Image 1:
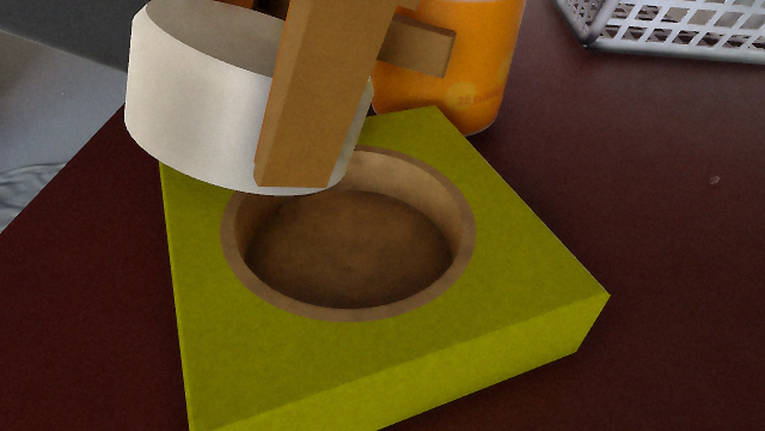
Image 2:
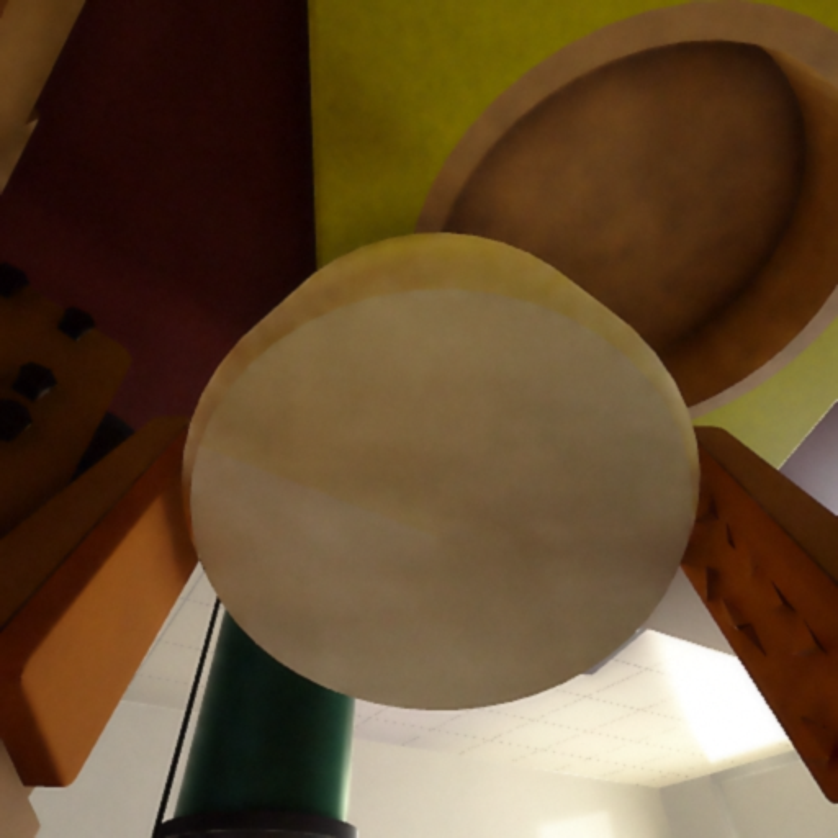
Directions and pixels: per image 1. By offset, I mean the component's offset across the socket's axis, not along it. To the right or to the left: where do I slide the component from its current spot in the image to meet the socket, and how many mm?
To the right, 22.9 mm
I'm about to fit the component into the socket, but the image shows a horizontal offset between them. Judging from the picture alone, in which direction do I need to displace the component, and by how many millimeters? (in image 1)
Right, 22.9 mm.
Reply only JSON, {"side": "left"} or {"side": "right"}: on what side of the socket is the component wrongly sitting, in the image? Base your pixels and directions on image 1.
{"side": "left"}
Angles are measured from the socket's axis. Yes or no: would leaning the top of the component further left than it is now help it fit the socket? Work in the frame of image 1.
yes
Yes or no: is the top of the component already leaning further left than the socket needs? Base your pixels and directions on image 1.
no
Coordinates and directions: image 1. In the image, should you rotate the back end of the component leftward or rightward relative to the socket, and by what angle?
Leftward, 19°
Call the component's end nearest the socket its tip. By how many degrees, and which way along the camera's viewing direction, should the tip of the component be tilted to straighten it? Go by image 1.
8° away from the camera
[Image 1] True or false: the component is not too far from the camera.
False
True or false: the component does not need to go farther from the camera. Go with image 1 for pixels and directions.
True
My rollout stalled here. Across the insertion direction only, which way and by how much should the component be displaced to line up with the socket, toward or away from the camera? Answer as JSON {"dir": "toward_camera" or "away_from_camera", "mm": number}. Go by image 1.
{"dir": "toward_camera", "mm": 19.9}
